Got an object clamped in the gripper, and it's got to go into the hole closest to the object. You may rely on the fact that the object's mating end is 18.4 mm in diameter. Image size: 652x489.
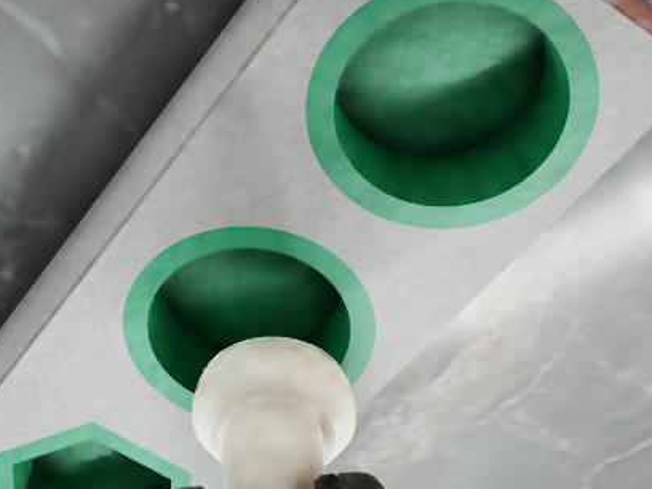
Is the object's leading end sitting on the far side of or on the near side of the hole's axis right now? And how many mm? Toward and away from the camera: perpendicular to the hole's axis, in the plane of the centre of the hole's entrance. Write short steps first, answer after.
Leading end at [273, 388], hole at [248, 331]
Gap along the axis ≈ 3.1 mm
Pushed straight in, it lands at [273, 369]
Its miss has a component of 36.8 px to the far side
Scale that way ≈ 6.59 px/mm
Offset = 36.8 / 6.59 = 5.6 mm
Final answer: Far side, 5.6 mm
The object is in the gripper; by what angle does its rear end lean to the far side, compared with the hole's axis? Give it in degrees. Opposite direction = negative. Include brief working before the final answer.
If it were straight, the object would be seen about 43° from end-on
It's seen about 47° from end-on
Its rear end leans 47 - 43 = 4° to the far side, so its leading end points to the near side
Final answer: +4
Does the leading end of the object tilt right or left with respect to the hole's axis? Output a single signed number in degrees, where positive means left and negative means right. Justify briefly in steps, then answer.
Leading end at [273, 388]
10 mm back along its center line: [273, 458]
If it were straight, that would be at [272, 454]
The difference has a component of 1.0 px right
At about 9.32 px/mm, that's 1.0 / 9.32 = 0.1 mm
Its rear end leans asin(0.1 / 10) = 1° that way, so its leading end points left
Final answer: +1
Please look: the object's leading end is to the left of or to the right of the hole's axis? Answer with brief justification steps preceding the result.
Leading end at [273, 388], hole at [248, 331]
Gap along the axis ≈ 3.1 mm
Pushed straight in, it lands at [273, 369]
Its miss has a component of 26.5 px right
Scale that way ≈ 8.51 px/mm
Offset = 26.5 / 8.51 = 3.1 mm
Final answer: Right
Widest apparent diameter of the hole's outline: 204 px
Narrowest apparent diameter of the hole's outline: 159 px
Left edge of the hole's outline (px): [147, 327]
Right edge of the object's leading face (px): [350, 390]
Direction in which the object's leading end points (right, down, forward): [0.04, -0.52, 0.85]
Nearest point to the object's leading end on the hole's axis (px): [247, 349]
